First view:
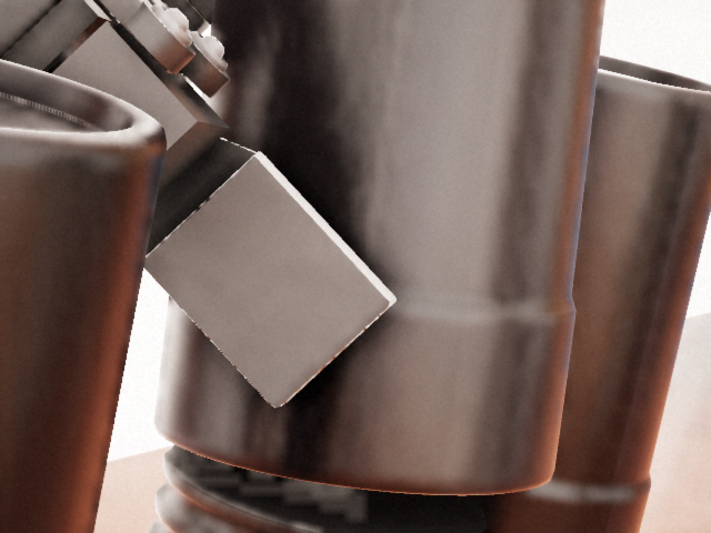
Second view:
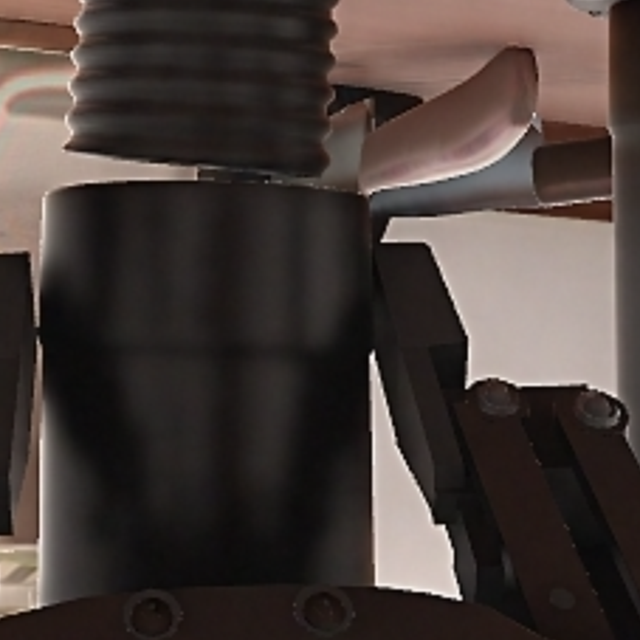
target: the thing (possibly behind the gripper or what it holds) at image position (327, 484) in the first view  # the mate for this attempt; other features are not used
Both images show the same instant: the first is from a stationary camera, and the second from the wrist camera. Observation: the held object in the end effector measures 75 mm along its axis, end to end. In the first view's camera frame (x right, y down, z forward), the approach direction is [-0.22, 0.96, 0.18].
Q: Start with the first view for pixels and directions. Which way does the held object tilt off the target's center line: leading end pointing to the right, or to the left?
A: Right
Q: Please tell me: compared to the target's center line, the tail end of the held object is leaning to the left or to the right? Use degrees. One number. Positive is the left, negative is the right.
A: 6
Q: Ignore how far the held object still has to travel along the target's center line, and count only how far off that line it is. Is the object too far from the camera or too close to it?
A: Too far from the camera, by 1.9 mm.
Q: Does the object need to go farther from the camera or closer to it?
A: Closer to the camera, by 1.9 mm.
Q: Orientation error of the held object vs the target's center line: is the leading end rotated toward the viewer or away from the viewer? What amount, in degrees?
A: 5° toward
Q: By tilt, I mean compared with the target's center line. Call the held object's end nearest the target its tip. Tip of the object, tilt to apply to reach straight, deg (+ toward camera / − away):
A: -5°
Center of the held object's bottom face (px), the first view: (353, 450)
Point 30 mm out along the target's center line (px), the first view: (389, 213)
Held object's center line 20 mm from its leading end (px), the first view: (376, 266)
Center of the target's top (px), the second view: (192, 166)
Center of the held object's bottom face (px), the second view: (204, 196)
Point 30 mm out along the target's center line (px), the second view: (173, 405)
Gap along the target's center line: 3.8 mm
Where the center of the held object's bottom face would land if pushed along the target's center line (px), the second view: (206, 167)
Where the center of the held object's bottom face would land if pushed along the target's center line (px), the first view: (345, 483)
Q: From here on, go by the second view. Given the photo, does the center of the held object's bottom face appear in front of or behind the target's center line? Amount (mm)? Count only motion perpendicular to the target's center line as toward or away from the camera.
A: 1.8 mm behind
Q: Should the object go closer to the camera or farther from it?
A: Closer
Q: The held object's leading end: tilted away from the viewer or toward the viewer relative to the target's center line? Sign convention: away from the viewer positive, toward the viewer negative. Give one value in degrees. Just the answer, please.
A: 6
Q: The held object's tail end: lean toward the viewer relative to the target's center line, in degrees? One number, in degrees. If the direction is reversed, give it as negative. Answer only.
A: 6
